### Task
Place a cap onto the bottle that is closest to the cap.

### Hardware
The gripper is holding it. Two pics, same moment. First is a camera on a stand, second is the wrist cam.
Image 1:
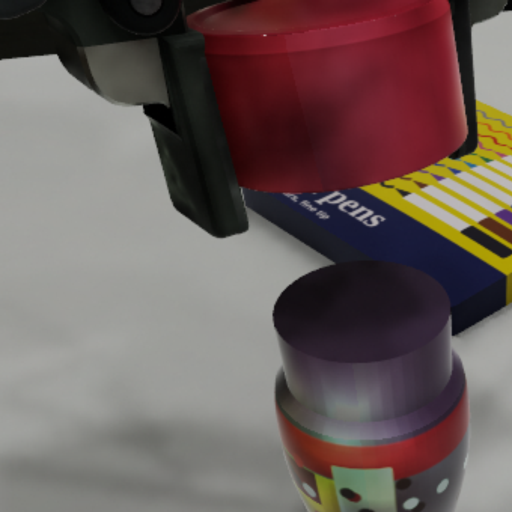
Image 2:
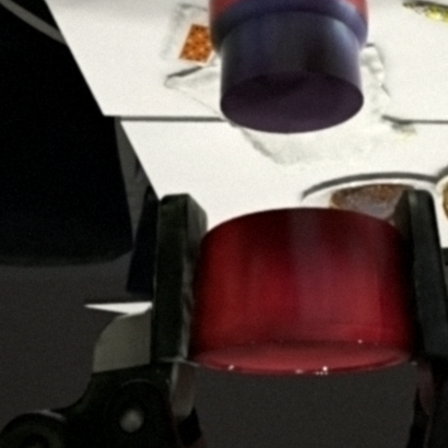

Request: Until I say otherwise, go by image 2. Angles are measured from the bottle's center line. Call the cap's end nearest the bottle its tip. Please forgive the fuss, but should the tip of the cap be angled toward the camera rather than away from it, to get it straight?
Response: Yes

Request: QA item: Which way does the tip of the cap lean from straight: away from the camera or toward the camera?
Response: The tip leans 10° away from the camera.

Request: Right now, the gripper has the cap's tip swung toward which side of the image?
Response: Right
